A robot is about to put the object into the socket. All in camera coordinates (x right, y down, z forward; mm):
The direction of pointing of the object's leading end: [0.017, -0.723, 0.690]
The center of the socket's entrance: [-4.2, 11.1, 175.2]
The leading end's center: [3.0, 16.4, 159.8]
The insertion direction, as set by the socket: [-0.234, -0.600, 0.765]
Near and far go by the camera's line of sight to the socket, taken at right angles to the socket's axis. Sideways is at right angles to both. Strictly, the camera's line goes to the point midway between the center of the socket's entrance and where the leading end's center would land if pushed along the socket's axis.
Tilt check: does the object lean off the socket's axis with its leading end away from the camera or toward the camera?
Toward
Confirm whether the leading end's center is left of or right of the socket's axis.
Right
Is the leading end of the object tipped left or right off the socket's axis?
Right
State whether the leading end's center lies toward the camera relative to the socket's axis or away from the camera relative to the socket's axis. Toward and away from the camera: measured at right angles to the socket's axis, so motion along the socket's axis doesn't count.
Toward
